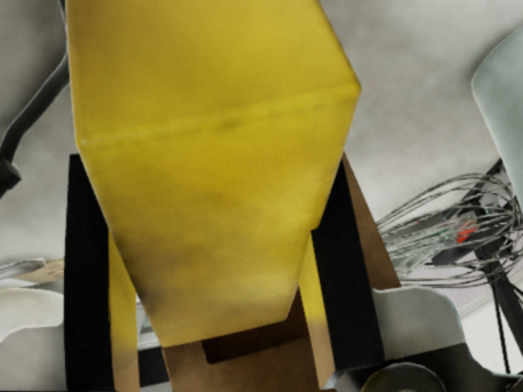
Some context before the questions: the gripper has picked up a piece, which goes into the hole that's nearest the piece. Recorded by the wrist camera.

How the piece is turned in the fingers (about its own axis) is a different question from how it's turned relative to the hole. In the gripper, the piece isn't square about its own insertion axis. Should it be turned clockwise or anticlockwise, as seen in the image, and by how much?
clockwise, 8°
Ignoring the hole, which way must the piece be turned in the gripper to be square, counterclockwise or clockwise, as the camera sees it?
It must be turned clockwise in the gripper.
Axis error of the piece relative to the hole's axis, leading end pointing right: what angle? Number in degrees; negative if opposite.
-1
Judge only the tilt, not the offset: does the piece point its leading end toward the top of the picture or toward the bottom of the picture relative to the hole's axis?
Down
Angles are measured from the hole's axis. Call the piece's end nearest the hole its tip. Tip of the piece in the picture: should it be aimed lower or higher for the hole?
higher
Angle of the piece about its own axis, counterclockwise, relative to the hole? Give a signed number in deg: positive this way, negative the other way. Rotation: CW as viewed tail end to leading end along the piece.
-2
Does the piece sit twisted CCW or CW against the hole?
It sits twisted 2° CW.
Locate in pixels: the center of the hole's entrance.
[254, 288]
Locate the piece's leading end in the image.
[211, 280]
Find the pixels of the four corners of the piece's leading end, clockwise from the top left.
[139, 239], [256, 215], [288, 320], [161, 349]
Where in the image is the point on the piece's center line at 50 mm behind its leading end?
[204, 171]
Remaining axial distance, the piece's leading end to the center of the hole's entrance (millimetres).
Hard to tell from nearly end-on: about 0 to 14 mm. A side view would settle it.
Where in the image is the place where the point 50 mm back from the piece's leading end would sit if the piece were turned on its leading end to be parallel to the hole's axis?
[200, 195]
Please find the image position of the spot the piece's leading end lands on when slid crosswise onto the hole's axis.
[256, 280]
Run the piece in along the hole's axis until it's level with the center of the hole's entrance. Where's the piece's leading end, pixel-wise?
[212, 288]
